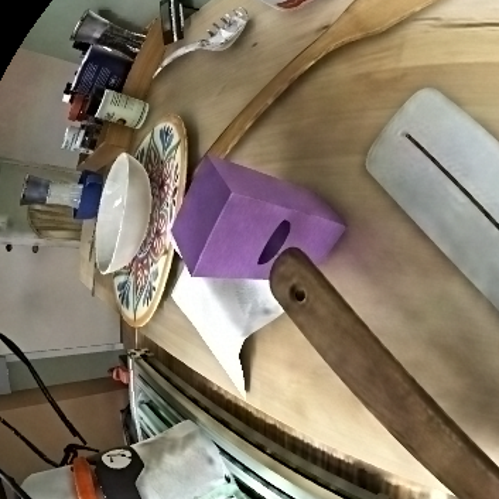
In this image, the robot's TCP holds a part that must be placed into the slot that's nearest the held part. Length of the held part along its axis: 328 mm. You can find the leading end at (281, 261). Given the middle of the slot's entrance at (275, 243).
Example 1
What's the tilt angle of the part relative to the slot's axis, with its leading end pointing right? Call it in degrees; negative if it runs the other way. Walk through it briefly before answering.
Leading end at (281, 261)
50 mm back along its center line: (340, 335)
If it were straight, that would be at (340, 336)
The difference has a component of 1.0 px right
At about 2.3 px/mm, that's 1.0 / 2.3 = 0.4 mm
Its rear end leans asin(0.4 / 50) = 0° that way
So: 0

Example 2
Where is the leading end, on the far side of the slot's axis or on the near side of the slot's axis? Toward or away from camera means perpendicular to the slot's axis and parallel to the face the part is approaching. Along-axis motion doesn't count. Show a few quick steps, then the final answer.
Leading end at (281, 261), slot at (275, 243)
Gap along the axis ≈ 15.3 mm
Pushed straight in, it lands at (267, 243)
Its miss has a component of 5.1 px to the near side
Scale that way ≈ 1.21 px/mm
Offset = 5.1 / 1.21 = 4.2 mm
So: Near side

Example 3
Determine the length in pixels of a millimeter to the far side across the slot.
1.2
